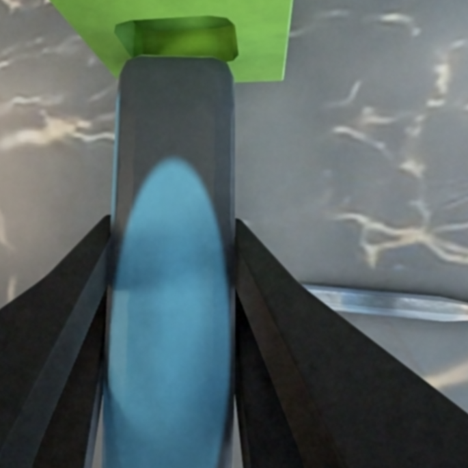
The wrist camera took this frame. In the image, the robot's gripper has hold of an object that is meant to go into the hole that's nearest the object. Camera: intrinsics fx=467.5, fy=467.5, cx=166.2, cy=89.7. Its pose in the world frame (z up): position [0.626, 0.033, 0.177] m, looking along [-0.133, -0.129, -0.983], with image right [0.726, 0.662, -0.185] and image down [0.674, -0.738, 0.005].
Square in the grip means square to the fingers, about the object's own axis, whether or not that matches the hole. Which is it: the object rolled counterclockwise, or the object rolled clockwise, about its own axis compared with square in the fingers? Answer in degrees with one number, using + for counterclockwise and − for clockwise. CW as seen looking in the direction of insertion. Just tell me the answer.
1
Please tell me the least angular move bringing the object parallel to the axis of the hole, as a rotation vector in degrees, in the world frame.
[-6, -5, 1]
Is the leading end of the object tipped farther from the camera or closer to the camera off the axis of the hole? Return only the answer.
closer
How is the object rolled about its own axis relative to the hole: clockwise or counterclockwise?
clockwise
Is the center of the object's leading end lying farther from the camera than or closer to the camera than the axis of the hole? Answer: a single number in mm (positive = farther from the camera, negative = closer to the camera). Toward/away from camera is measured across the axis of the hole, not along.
4.1
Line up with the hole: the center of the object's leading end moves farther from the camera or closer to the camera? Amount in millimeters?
closer, 4.1 mm
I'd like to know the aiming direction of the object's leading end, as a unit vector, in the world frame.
[-0.67, 0.72, -0.20]
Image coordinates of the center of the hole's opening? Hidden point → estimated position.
(179, 44)
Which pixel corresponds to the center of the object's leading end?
(176, 63)
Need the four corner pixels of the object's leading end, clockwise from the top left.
(124, 50), (229, 52), (220, 74), (133, 72)
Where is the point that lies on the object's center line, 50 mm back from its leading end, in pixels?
(171, 283)
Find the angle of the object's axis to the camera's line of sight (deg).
76°
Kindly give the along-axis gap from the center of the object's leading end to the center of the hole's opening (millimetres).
3.2 mm
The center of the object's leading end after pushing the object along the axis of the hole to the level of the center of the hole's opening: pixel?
(177, 50)
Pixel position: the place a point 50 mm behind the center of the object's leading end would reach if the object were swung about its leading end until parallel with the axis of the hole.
(171, 287)
